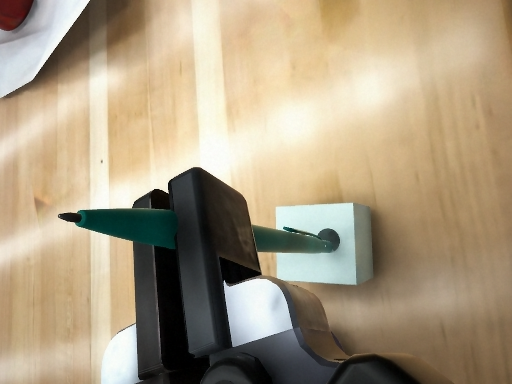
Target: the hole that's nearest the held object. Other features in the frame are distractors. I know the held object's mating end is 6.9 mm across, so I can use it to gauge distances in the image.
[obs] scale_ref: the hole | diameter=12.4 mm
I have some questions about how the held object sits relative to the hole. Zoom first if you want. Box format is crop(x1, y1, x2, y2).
crop(270, 190, 370, 290)
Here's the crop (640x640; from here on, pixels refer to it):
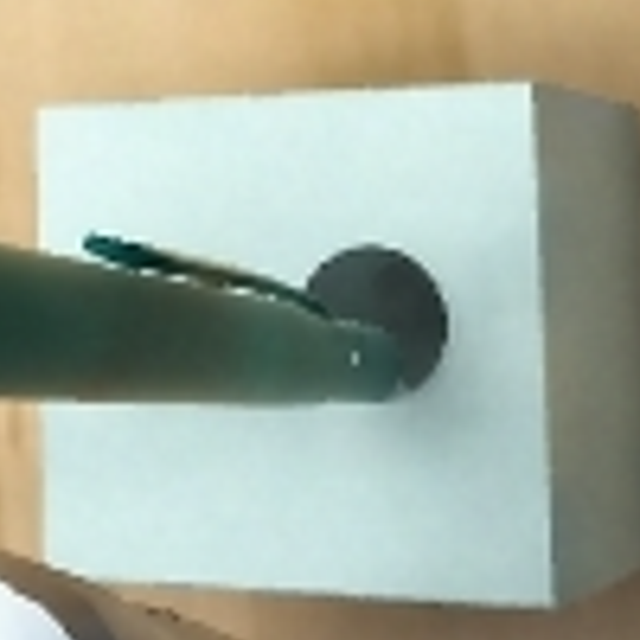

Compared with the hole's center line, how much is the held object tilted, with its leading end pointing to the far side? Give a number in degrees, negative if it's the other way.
4

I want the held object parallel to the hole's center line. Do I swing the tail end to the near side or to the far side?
far side

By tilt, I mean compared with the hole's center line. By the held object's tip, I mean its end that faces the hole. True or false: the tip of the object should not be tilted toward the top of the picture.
False

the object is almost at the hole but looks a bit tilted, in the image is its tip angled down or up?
its tip is angled down.
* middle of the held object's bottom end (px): (367, 364)
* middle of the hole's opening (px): (371, 323)
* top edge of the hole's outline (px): (362, 245)
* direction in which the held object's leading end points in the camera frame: [0.44, 0.17, 0.88]
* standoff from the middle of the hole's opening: 1.8 mm
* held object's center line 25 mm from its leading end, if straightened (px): (248, 377)
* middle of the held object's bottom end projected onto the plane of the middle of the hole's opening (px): (374, 363)
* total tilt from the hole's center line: 5°
